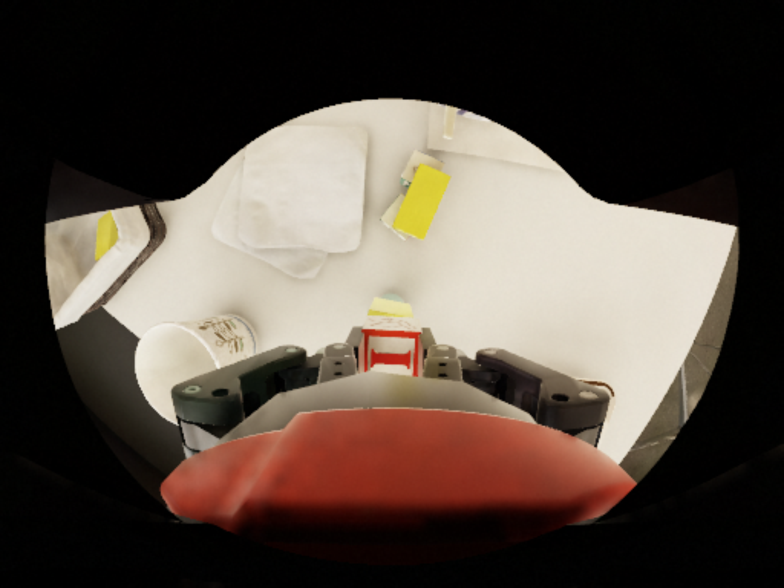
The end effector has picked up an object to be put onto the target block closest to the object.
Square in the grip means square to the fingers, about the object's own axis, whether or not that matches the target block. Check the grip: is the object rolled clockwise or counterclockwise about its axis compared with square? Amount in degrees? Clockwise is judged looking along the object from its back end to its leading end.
Clockwise, 2°
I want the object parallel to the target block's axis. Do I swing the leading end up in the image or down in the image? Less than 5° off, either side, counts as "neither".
neither
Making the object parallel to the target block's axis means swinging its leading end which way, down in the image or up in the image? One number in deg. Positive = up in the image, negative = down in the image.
-2
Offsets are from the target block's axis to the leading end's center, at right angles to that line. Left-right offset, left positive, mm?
-3 mm
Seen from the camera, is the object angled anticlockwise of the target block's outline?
Yes
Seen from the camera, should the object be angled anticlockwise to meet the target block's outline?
No
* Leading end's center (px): [392, 341]
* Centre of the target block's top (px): [386, 336]
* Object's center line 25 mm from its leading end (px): [390, 356]
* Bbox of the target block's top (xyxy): [360, 309, 414, 362]
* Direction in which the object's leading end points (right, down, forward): [0.03, -0.16, 0.99]
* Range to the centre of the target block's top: 22.4 cm
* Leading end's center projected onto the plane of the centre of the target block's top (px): [392, 333]
